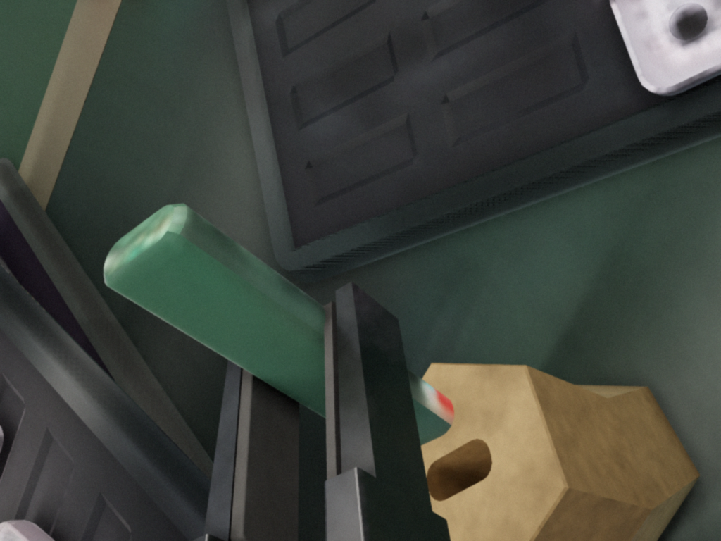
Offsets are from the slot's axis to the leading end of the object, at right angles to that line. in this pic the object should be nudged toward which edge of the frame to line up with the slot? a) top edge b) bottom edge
b
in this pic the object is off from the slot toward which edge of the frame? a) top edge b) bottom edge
a
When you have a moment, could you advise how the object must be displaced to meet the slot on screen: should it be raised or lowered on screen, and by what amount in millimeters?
Lowered, 7.2 mm
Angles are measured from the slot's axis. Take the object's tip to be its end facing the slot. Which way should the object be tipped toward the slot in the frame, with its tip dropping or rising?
rising
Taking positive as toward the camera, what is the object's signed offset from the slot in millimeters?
+4.3 mm
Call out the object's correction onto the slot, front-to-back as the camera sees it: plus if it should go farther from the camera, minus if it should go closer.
+4.3 mm
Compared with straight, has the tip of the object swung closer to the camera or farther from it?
farther
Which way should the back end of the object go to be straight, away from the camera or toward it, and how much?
Away from the camera, 3 degrees.
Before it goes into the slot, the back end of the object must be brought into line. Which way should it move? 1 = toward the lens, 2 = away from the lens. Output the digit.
2
